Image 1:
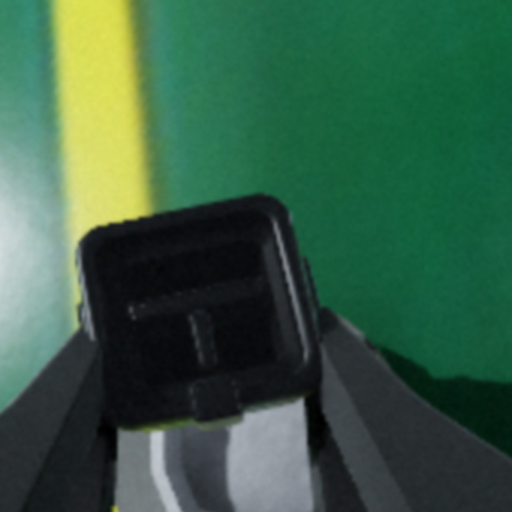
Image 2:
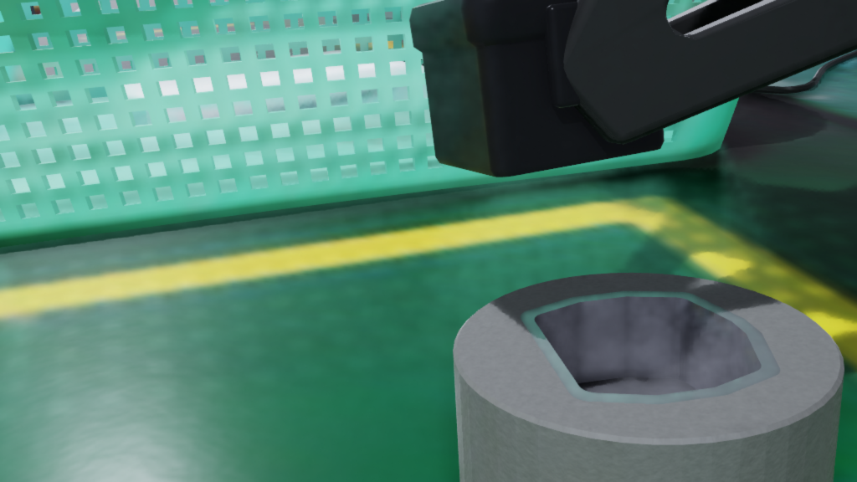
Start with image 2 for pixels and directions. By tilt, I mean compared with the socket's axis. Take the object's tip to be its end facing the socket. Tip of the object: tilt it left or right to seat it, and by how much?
Left by 5°
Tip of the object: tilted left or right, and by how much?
Right by 5°
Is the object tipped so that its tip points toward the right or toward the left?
Its tip points toward the right.
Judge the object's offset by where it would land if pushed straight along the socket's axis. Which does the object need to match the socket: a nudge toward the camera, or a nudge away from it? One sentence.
It needs a nudge away from the camera.
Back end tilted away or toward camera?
away
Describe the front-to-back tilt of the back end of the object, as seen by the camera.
Leaning away from the camera
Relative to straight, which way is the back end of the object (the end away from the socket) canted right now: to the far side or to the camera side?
Far side
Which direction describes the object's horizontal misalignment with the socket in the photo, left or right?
Left
